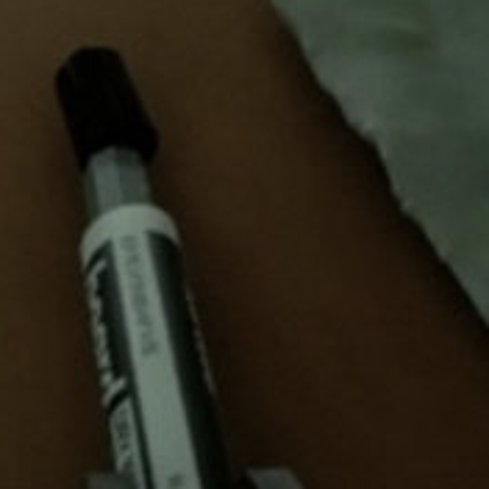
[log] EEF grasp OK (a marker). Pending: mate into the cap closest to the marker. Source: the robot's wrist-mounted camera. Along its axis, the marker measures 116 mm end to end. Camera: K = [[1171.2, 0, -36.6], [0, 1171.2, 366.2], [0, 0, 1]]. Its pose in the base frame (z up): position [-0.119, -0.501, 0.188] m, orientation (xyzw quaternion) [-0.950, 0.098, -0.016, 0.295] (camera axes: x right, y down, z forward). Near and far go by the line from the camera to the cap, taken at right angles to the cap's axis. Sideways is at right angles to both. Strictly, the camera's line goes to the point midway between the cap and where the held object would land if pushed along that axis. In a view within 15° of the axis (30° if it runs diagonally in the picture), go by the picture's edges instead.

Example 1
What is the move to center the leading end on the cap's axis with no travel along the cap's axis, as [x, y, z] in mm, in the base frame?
[1.7, 0.0, 1.9]
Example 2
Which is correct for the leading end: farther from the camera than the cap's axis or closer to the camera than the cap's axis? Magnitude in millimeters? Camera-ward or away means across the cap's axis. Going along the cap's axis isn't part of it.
1.2 mm farther
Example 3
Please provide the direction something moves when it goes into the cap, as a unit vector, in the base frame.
[0.00, 1.00, 0.00]
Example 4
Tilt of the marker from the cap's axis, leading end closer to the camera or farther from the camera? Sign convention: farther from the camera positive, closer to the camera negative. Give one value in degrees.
16
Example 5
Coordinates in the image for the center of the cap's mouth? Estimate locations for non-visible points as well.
[119, 153]
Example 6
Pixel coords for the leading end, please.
[115, 173]
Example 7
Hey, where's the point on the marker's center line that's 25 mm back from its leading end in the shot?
[129, 243]
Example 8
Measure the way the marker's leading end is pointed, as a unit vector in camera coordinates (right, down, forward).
[-0.01, -0.66, 0.75]
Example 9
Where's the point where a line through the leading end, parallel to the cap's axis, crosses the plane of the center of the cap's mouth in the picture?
[110, 161]
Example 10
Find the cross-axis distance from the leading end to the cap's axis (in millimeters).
2.5
